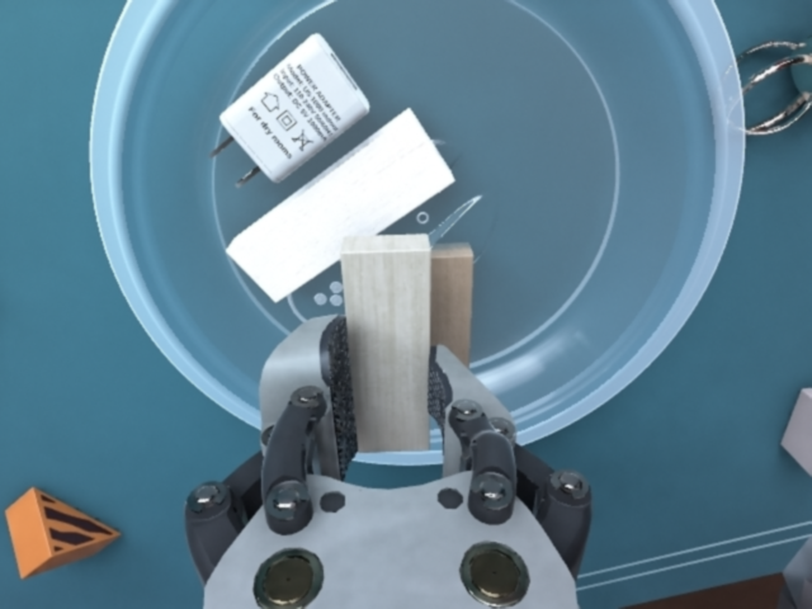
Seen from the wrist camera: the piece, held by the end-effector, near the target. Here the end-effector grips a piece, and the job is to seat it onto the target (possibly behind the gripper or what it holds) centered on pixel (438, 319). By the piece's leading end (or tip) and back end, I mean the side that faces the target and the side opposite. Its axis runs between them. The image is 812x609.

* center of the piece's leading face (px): [390, 341]
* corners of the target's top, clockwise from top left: [402, 257], [475, 254], [469, 372], [406, 375]
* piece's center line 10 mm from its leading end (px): [390, 356]
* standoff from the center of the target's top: 21 mm
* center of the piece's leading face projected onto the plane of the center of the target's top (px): [389, 314]
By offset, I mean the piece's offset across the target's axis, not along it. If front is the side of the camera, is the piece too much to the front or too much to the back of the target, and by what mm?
Too much to the front, 5 mm.
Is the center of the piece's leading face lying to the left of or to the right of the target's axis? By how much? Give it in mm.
left, 21 mm
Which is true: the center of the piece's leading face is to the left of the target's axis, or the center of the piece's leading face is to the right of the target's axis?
left
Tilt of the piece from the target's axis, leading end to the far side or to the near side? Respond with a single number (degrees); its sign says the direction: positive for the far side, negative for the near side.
1
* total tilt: 1°
